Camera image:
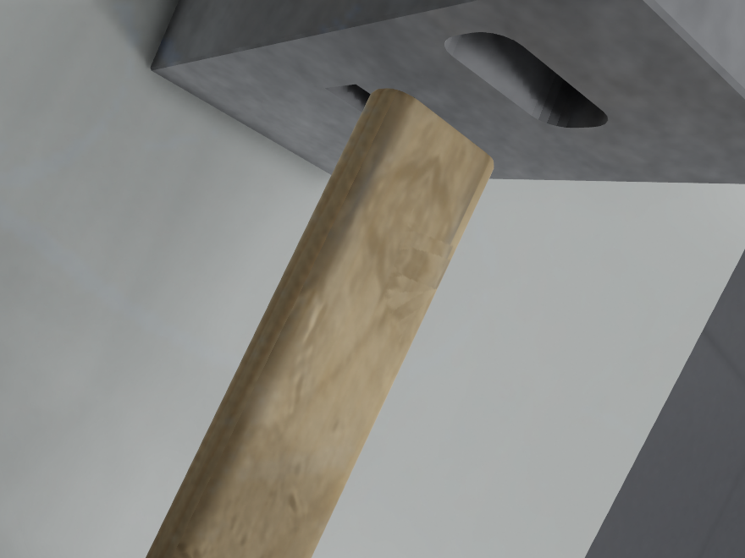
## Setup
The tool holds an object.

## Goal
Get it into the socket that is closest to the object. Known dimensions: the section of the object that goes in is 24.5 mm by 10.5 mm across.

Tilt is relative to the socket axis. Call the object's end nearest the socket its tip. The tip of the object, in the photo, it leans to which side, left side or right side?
right

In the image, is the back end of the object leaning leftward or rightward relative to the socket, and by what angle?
Leftward, 3.9°

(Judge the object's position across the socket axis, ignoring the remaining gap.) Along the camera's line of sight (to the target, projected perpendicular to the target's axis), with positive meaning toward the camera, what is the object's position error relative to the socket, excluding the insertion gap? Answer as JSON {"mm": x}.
{"mm": -3.8}

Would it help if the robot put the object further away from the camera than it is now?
No

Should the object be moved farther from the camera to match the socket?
No

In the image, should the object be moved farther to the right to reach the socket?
Yes

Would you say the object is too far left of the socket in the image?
Yes

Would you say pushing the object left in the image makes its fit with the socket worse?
Yes
